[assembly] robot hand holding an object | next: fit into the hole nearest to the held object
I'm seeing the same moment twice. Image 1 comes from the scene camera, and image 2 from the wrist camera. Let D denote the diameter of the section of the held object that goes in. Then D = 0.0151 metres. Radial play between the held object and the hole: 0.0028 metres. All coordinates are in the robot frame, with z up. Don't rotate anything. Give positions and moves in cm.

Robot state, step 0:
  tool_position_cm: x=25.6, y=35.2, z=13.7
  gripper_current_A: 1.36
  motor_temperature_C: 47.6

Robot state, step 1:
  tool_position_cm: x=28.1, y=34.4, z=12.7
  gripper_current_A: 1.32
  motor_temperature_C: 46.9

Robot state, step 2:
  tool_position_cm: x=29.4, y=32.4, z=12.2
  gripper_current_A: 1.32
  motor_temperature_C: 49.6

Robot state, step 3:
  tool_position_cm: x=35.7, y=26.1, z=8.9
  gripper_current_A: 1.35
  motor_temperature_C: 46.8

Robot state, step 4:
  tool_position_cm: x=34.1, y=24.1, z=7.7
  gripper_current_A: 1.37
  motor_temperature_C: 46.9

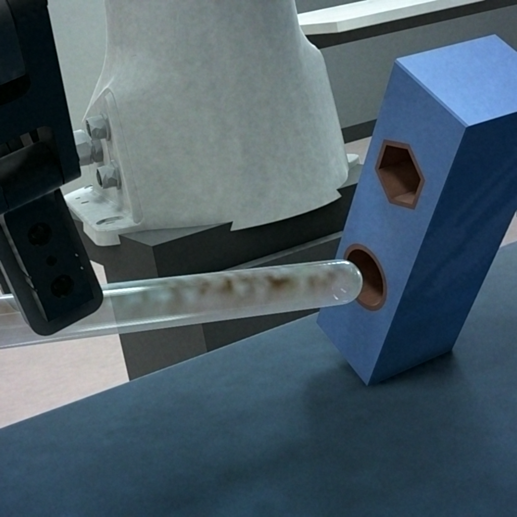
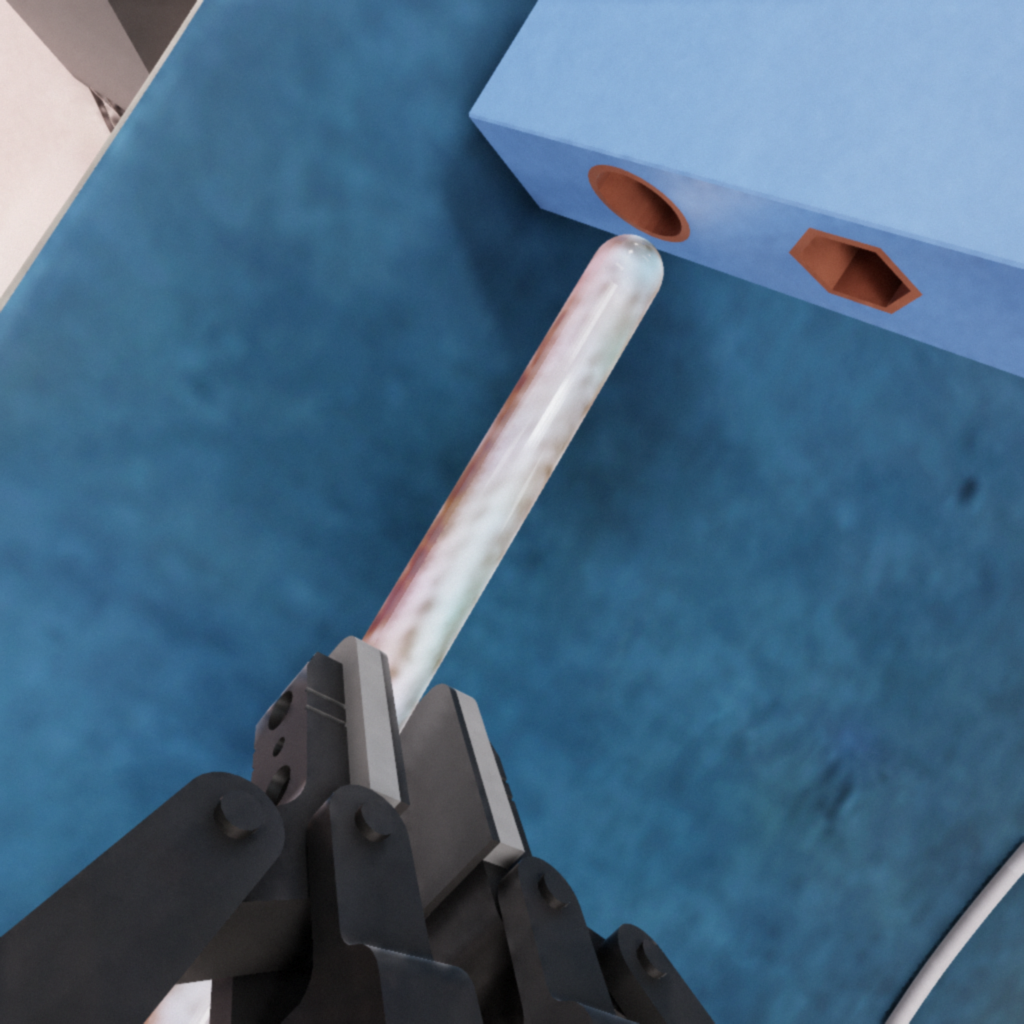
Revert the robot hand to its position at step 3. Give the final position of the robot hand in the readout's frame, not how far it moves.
x=35.7, y=26.1, z=8.9
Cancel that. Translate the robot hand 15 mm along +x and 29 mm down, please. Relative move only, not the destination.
x=1.5, y=0.0, z=-2.9
